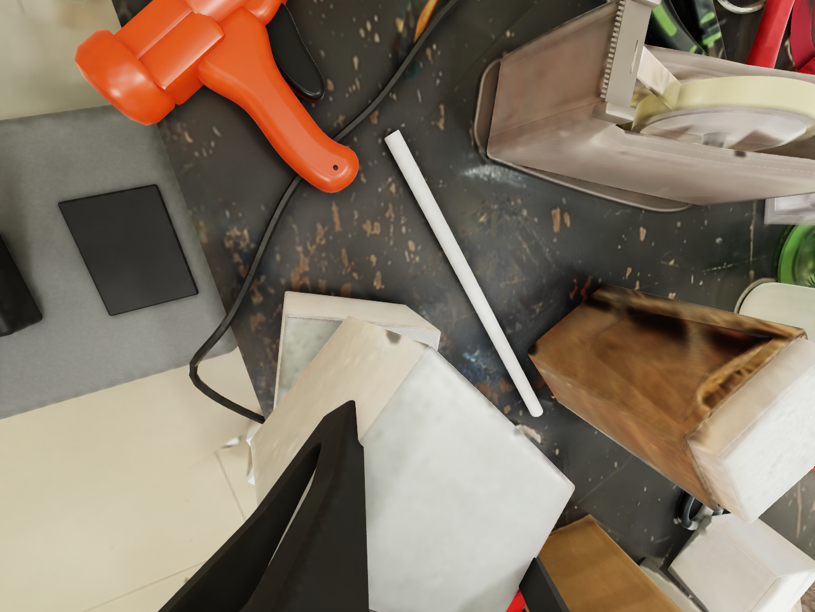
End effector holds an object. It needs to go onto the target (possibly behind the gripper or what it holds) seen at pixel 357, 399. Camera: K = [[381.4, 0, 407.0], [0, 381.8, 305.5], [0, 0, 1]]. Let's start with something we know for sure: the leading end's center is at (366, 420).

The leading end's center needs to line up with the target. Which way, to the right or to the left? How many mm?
0.4 mm left
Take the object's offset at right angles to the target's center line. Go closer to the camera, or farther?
Closer.
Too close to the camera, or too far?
Too far.
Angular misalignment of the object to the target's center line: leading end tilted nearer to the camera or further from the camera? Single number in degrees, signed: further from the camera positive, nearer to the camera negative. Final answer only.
5.3
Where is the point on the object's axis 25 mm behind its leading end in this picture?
(385, 440)
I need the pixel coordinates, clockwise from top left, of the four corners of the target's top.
(284, 316), (442, 330), (417, 466), (268, 472)
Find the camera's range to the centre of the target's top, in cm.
20.7 cm
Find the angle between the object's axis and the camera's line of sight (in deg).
28.1
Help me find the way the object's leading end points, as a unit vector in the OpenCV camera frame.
[-0.42, -0.08, 0.90]
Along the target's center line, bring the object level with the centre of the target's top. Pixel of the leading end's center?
(360, 404)
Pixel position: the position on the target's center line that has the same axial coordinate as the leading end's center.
(363, 414)
